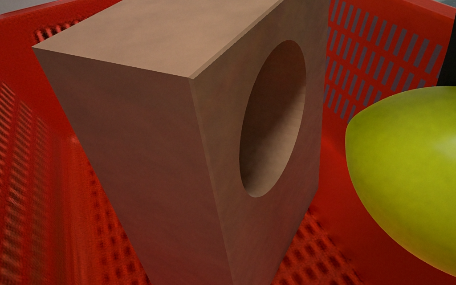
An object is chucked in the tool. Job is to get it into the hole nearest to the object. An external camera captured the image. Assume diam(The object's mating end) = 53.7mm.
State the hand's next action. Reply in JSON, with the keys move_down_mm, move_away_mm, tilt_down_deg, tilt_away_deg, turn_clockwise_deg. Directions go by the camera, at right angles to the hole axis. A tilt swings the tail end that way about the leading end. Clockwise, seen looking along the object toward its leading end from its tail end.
{"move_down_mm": 4.9, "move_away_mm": 1.1, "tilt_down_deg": -15, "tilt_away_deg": -9, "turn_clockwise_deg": 0}
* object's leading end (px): [348, 122]
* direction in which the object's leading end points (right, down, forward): [-0.83, -0.48, 0.27]
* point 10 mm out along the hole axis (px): [303, 127]
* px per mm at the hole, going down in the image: 2.7
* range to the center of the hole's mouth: 13.1 cm

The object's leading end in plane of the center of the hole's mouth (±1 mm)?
no
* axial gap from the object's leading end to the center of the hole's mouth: 24.7 mm
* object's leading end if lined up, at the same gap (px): [345, 137]
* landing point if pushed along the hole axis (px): [279, 108]
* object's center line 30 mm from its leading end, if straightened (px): [452, 144]
